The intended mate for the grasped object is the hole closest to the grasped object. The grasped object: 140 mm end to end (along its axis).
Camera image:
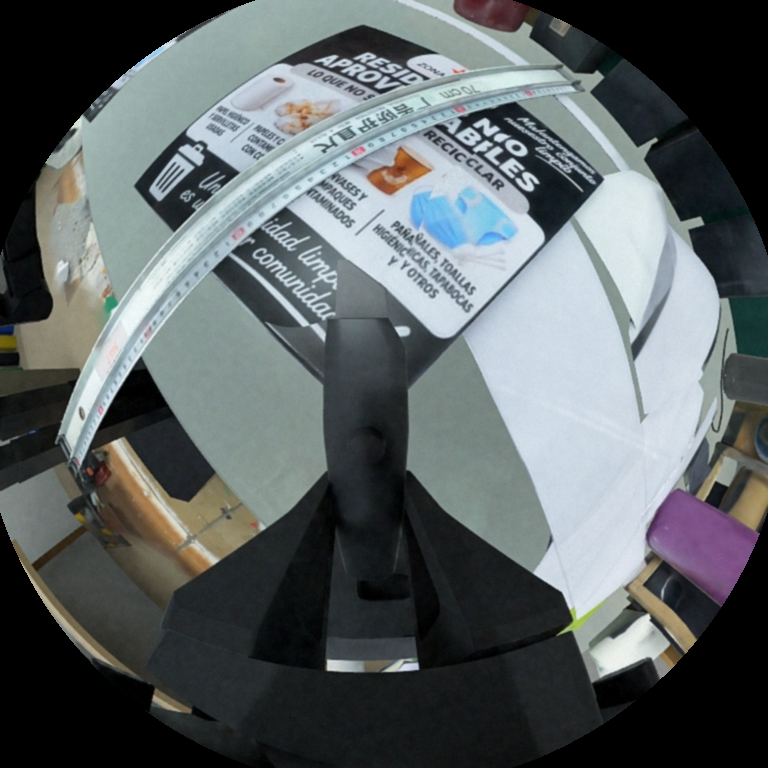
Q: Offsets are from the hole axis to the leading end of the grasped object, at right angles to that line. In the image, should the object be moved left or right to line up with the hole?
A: Right

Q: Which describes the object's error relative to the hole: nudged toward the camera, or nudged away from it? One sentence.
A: It's nudged away from the camera.

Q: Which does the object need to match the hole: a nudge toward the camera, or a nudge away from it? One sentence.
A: It needs a nudge toward the camera.

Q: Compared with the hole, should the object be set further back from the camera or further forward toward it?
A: Further forward

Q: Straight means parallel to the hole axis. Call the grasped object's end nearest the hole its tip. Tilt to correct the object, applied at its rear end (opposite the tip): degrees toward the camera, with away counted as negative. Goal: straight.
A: -14°

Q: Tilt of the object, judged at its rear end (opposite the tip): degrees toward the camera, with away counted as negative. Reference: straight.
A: 14°
